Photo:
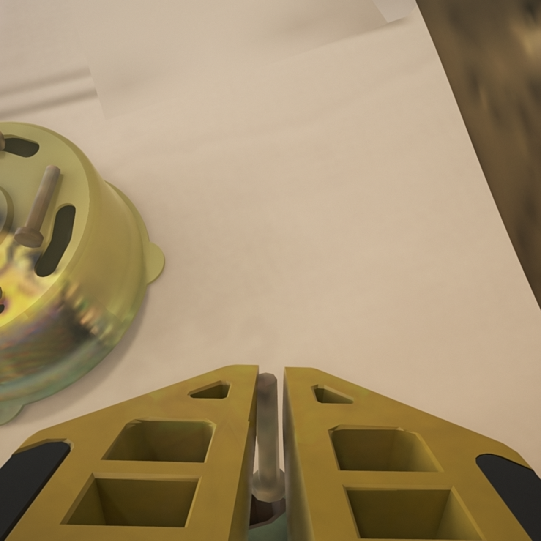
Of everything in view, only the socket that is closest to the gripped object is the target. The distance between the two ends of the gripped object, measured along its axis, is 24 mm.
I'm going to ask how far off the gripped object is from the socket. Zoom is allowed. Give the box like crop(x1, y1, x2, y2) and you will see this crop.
crop(130, 261, 410, 541)
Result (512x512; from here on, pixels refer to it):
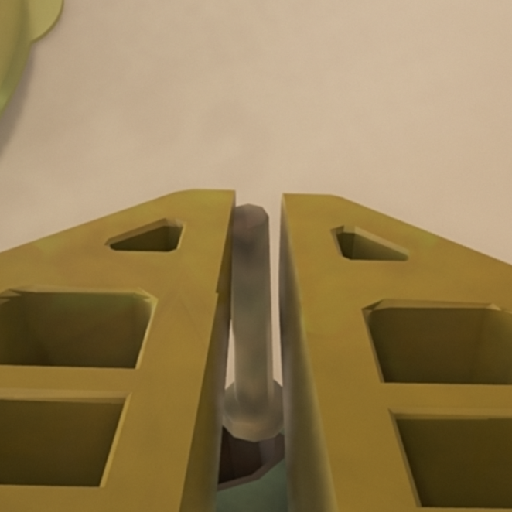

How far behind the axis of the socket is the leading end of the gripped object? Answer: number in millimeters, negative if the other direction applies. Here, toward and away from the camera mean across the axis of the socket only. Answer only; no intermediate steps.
-0.5

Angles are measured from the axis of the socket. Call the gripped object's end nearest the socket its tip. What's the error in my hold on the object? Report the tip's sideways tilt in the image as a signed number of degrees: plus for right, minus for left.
-5°

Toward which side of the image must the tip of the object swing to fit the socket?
Right

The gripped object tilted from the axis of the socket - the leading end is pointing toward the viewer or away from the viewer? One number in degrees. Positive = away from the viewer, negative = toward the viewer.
18

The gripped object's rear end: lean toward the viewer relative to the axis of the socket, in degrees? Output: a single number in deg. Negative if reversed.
18

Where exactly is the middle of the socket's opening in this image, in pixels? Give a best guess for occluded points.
(222, 453)

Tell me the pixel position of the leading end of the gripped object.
(255, 416)

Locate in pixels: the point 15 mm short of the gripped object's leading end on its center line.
(250, 295)

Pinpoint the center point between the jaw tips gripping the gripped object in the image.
(252, 233)

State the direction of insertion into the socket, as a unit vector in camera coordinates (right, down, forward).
[0.14, 0.98, 0.12]

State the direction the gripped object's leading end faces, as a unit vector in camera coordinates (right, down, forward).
[0.03, 0.91, 0.42]

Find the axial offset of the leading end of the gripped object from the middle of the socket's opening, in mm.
3.5 mm

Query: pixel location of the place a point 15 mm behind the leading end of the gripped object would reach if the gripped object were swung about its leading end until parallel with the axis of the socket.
(232, 271)

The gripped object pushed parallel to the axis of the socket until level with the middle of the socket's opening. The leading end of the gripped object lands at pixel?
(260, 449)
